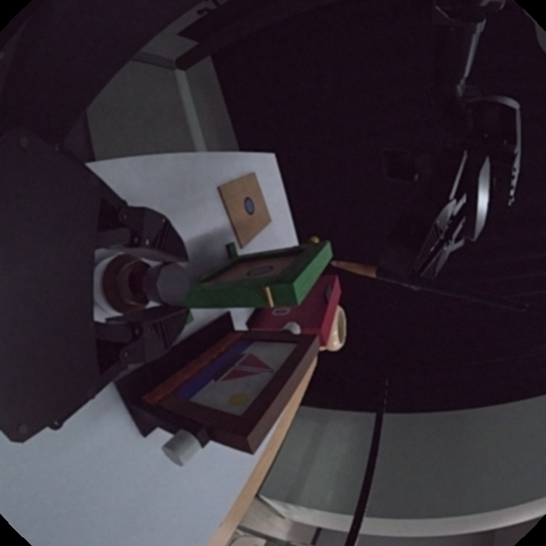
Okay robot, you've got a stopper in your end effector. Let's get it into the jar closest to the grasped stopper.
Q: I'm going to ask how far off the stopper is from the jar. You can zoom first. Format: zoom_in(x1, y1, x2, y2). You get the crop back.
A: zoom_in(110, 240, 210, 340)
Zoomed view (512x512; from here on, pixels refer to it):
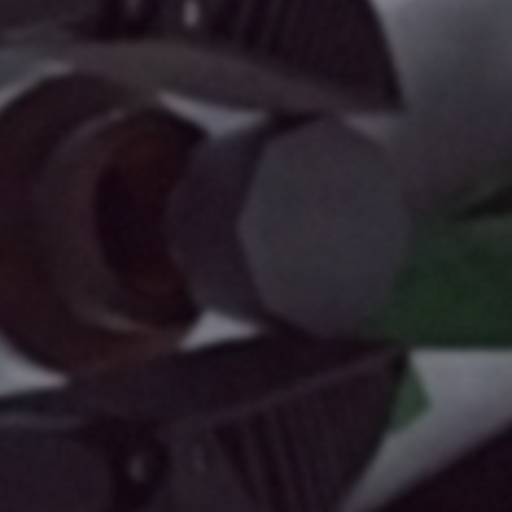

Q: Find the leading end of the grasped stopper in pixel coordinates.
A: (215, 225)

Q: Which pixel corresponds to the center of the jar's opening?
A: (160, 217)

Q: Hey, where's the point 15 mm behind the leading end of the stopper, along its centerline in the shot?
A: (270, 225)

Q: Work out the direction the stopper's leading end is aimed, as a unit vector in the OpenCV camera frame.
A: [-0.88, 0.03, 0.47]

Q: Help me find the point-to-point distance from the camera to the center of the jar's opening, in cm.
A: 20.4 cm

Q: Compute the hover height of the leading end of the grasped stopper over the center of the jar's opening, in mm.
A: 3

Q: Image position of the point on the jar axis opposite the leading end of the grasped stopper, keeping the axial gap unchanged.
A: (169, 216)

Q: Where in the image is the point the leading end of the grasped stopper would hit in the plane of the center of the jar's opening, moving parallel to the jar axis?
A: (205, 226)

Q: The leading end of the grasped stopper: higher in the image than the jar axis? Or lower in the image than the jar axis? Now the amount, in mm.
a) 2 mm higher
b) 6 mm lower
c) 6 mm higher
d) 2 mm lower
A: d

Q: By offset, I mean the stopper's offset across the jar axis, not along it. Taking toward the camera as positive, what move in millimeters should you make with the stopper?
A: 8 mm

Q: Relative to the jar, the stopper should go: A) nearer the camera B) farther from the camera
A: A

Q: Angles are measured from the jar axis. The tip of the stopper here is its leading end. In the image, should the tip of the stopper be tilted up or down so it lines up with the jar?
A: down

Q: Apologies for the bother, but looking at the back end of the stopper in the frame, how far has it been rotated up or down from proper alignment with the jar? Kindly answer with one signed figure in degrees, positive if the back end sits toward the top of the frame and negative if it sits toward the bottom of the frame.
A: -4°
